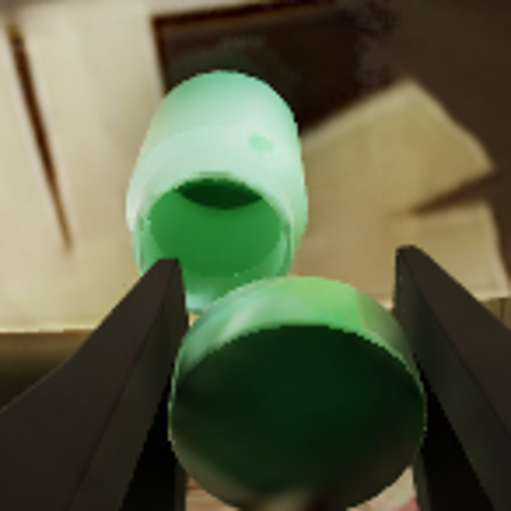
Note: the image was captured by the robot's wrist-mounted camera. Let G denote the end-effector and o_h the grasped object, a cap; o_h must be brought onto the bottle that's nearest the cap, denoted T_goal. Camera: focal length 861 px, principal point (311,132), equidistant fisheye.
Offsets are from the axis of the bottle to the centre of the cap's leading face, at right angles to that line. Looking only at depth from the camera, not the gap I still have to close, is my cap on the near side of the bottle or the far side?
It's on the far side.
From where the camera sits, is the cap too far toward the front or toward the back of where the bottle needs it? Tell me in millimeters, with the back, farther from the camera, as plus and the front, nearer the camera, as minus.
+3.7 mm
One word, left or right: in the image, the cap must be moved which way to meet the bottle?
left
